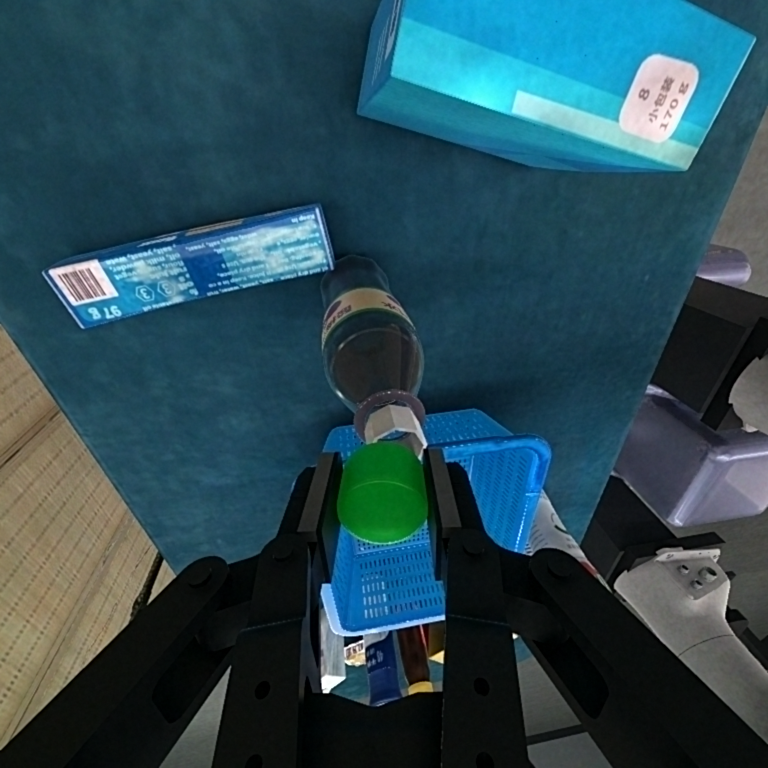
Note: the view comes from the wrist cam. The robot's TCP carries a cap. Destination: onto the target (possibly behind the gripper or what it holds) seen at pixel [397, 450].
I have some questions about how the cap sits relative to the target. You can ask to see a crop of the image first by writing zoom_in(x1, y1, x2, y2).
zoom_in(270, 400, 450, 580)
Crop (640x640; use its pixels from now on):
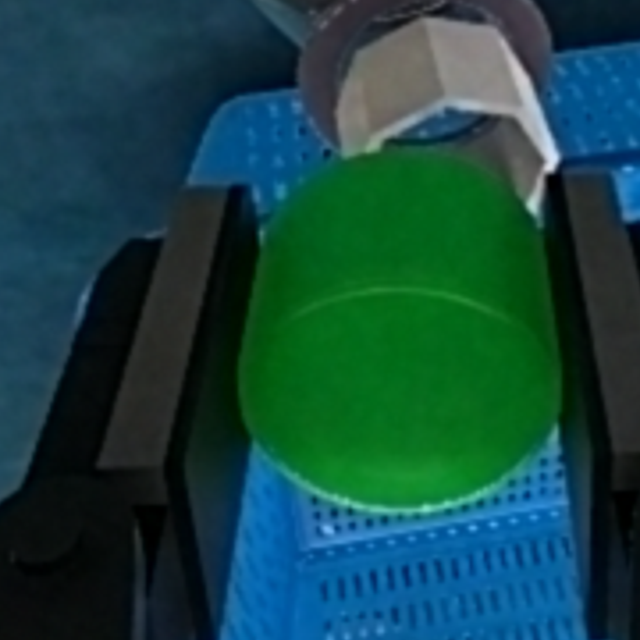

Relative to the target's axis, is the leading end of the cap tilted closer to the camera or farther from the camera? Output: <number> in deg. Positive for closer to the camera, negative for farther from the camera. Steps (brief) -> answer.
If it were straight, the cap would be seen about 48° from end-on
It's seen about 40° from end-on
Its tail end leans 48 - 40 = 8° closer to the camera, so its leading end points farther from the camera
Answer: -8

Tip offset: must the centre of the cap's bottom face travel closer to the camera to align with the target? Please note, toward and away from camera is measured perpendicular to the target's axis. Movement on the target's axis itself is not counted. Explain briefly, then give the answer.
Leading end at (403, 268), target at (454, 178)
Gap along the axis ≈ 16.0 mm
Pushed straight on, it lands at (383, 166)
Its miss has a component of 28.3 px closer to the camera
Scale that way ≈ 6.23 px/mm
Offset = 28.3 / 6.23 = 4.5 mm
Answer: no

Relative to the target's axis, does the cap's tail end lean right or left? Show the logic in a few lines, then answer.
Leading end at (403, 268)
10 mm back along its center line: (401, 336)
If it were straight, that would be at (418, 343)
The difference has a component of 14.8 px left
At about 10.09 px/mm, that's 14.8 / 10.09 = 1.5 mm
Its tail end leans asin(1.5 / 10) = 9° that way, so its leading end points right
Answer: left
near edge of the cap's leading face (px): (377, 150)
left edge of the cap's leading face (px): (263, 289)
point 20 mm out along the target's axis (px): (489, 308)
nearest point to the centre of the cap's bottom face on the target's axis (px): (482, 279)
